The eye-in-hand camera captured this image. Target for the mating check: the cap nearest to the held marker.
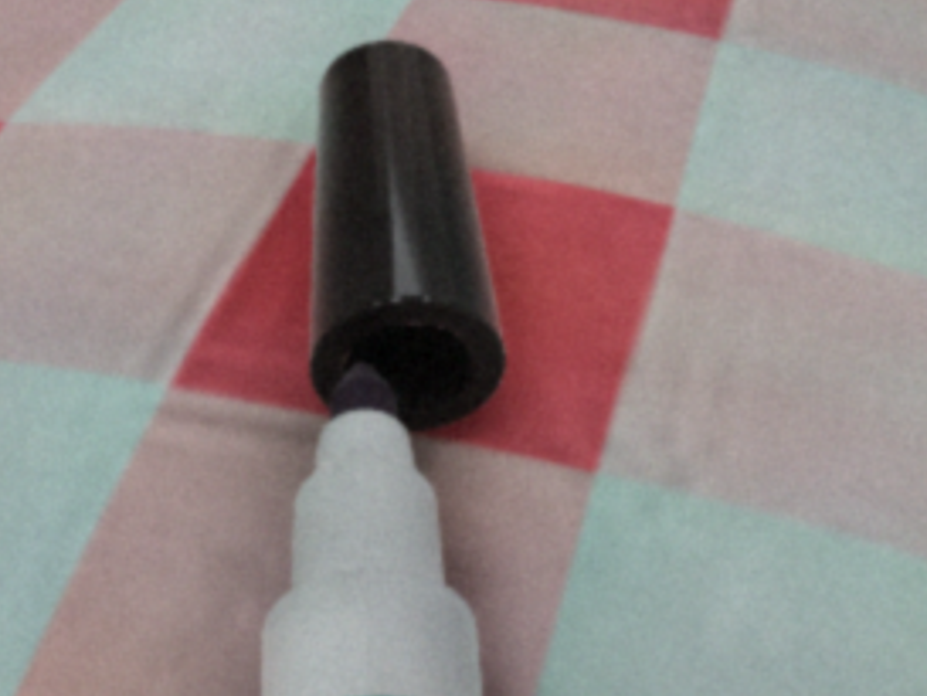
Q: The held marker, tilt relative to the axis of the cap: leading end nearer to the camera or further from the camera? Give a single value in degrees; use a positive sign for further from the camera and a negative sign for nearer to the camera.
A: 3
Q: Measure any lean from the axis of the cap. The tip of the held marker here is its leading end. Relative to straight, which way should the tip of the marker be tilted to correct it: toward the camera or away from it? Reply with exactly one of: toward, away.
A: toward
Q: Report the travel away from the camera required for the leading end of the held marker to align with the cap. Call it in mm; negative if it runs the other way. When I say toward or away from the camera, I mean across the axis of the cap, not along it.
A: 2
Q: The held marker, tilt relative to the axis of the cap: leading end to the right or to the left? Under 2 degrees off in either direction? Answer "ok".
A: ok
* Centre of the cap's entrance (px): [408, 371]
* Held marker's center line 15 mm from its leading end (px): [365, 504]
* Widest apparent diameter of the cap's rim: 132 px
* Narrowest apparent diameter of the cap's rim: 88 px
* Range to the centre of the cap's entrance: 10.2 cm
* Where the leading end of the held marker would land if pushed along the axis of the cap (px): [361, 359]
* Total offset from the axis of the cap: 4 mm
